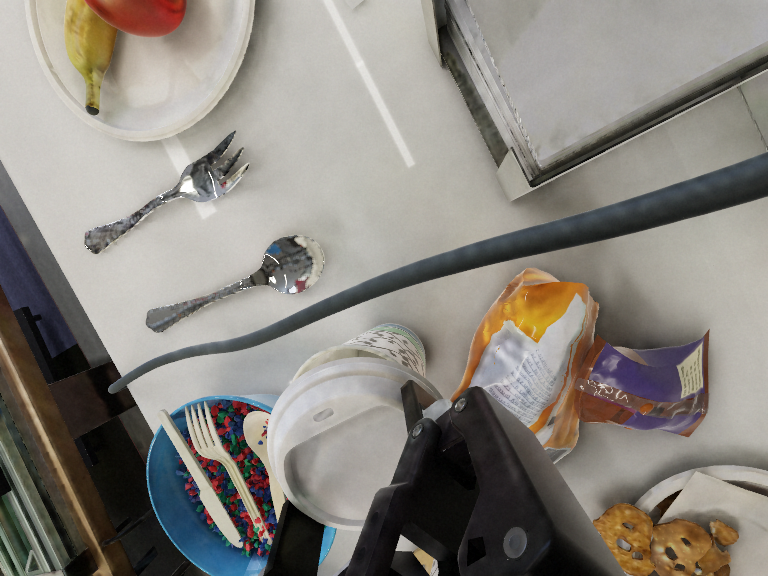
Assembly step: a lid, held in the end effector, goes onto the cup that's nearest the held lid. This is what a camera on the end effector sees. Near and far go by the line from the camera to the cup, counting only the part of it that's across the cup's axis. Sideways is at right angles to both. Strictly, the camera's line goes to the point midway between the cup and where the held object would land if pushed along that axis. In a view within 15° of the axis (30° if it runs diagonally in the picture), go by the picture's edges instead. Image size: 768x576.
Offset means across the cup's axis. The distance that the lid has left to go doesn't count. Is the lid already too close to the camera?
Yes

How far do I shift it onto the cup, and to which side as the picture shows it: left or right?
9.8 mm to the left

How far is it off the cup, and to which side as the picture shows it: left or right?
9.8 mm to the right

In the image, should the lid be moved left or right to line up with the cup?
Left

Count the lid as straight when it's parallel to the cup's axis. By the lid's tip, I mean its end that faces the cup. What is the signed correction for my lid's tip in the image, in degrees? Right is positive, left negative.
16°

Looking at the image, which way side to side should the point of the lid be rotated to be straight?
Right
